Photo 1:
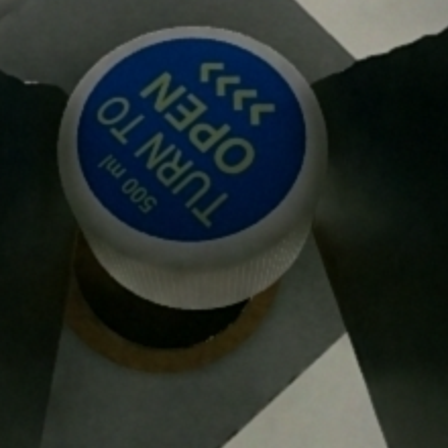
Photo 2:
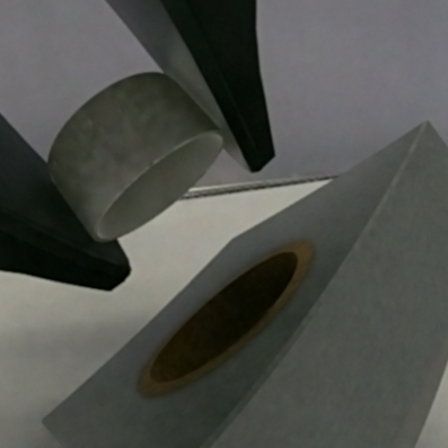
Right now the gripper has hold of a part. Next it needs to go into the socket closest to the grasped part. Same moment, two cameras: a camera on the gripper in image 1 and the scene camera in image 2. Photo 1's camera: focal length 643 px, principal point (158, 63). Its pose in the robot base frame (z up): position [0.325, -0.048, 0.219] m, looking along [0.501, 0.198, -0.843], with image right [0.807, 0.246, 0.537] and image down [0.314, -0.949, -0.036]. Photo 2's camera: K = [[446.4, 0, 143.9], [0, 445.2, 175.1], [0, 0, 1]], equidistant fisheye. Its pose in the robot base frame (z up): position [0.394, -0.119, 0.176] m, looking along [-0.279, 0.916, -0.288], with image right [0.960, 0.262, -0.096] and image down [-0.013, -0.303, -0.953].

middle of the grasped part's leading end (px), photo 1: (194, 188)
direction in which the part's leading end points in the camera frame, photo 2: [0.60, 0.74, -0.31]
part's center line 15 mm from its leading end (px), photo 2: (113, 130)

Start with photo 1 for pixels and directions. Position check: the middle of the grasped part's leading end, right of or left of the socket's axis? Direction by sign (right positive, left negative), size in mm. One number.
+6.1

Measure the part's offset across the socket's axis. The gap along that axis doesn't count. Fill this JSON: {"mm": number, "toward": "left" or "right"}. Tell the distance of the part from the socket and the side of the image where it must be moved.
{"mm": 6.1, "toward": "left"}
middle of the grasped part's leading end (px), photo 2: (162, 189)
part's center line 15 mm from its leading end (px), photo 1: (190, 133)
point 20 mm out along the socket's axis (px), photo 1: (150, 221)
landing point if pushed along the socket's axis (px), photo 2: (248, 287)
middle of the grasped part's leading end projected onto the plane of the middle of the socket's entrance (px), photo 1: (199, 215)
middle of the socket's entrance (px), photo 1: (161, 238)
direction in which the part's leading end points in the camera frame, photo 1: [0.08, 0.56, 0.82]
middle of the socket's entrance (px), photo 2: (222, 315)
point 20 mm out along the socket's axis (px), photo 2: (147, 230)

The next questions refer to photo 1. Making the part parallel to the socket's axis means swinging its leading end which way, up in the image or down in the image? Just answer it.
up

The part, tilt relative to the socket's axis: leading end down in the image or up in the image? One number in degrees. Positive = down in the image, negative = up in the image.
+13

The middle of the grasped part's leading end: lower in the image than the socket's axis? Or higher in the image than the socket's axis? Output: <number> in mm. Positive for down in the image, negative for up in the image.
-3.7
